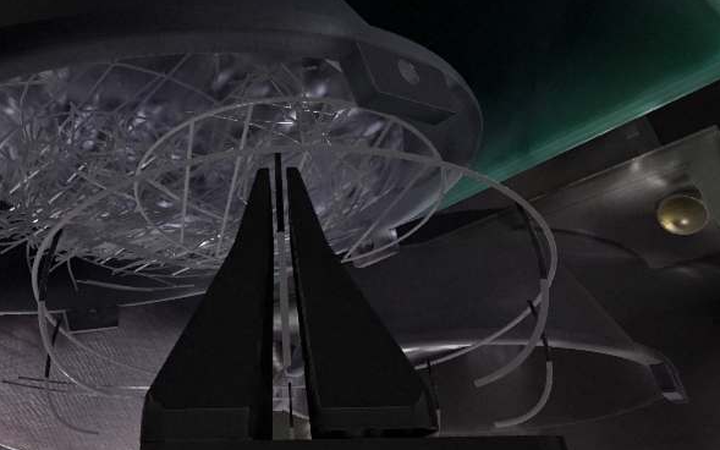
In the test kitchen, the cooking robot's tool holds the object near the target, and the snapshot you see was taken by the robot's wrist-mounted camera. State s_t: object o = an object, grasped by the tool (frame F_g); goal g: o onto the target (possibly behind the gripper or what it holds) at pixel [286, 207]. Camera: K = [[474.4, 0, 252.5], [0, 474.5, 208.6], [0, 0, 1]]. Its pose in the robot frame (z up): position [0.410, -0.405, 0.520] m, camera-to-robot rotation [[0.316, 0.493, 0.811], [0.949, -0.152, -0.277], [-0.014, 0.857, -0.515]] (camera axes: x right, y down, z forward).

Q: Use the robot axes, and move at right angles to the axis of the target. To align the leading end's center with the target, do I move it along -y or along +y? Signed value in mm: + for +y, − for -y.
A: -1.2

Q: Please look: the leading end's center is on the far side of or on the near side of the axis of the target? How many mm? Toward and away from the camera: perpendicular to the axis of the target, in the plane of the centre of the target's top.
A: 12.9 mm to the near side

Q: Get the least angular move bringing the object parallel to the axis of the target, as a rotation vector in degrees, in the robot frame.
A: [3, 5, 0]

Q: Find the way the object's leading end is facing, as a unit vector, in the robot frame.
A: [0.09, -0.05, -0.99]

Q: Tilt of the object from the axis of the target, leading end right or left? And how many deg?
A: 1.3 degrees left

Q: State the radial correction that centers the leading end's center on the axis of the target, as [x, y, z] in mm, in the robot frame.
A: [13.1, -1.2, 0.0]

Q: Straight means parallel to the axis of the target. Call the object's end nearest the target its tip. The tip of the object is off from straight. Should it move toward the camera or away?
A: toward

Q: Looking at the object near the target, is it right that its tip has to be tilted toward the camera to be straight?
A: Yes

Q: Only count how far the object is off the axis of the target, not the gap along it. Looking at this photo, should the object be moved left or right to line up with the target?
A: It should be moved right.
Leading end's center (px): (285,311)
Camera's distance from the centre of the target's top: 29.6 cm
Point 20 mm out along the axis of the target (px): (287,235)
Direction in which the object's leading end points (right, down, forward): [0.00, -0.80, 0.60]

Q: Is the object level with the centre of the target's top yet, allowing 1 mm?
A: No
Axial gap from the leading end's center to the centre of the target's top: 71.6 mm
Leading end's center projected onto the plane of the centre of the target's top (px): (282,196)
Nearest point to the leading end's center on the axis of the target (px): (289,319)
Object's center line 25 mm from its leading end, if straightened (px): (286,360)
